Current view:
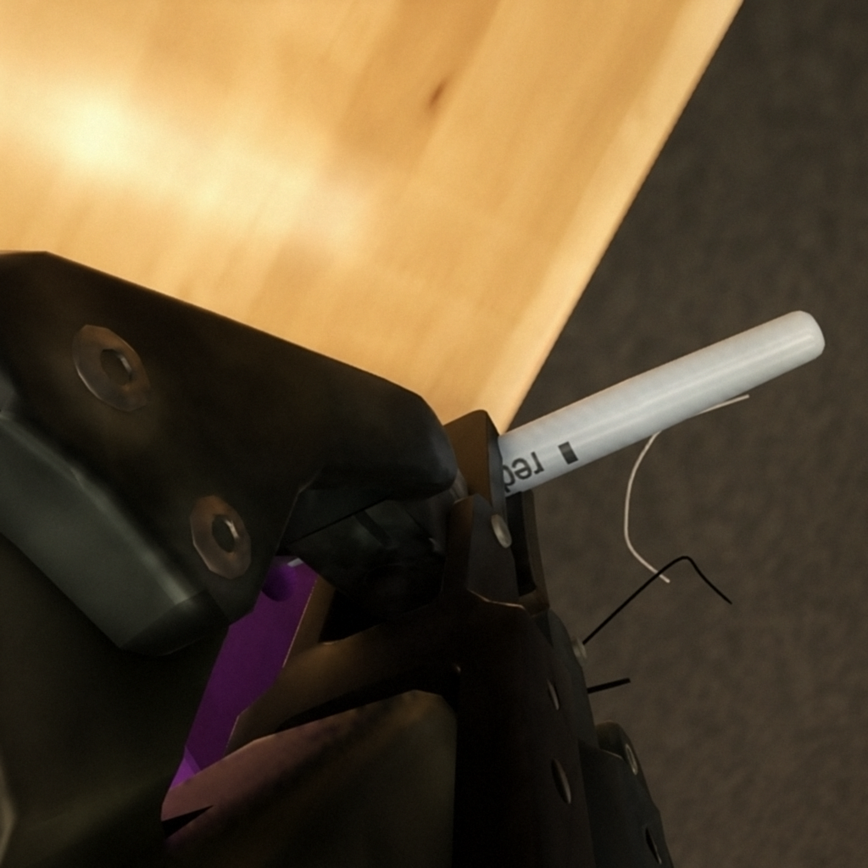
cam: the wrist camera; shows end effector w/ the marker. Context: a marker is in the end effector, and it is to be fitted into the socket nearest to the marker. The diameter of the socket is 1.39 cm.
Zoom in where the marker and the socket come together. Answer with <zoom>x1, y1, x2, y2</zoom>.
<zoom>200, 510, 340, 650</zoom>
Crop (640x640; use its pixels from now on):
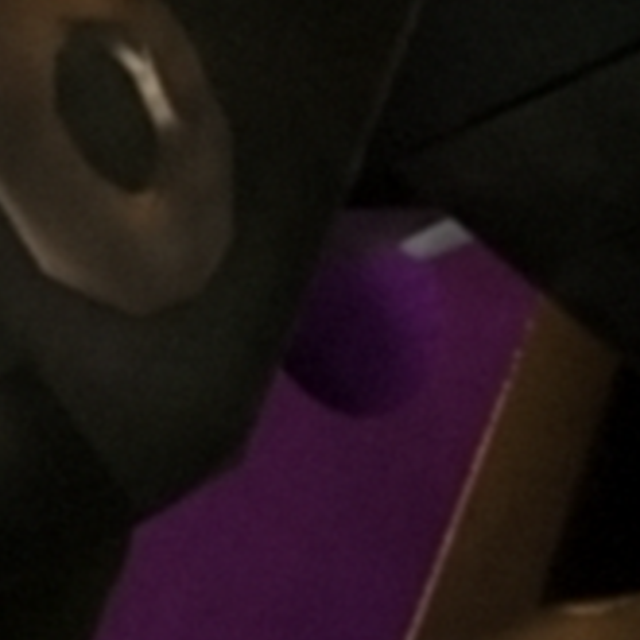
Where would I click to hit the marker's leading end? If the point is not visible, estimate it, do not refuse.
[400, 239]
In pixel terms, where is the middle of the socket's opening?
[338, 271]
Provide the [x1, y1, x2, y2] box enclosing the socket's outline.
[229, 129, 439, 417]
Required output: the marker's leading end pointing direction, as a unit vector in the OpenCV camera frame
[-0.86, 0.41, 0.31]
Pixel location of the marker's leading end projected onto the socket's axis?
[368, 257]
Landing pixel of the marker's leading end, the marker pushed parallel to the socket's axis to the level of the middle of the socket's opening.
[370, 252]
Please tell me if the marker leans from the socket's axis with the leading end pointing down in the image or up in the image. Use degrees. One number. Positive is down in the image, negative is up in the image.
-1
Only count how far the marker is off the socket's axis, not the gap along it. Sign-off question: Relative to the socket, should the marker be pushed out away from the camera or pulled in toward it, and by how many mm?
In toward the camera, 2.8 mm
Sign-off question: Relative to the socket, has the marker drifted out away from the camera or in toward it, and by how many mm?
Out away from the camera, 2.8 mm
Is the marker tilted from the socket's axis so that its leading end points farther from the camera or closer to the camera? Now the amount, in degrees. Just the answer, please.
3° closer
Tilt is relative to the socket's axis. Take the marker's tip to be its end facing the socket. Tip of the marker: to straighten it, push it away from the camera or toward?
Away
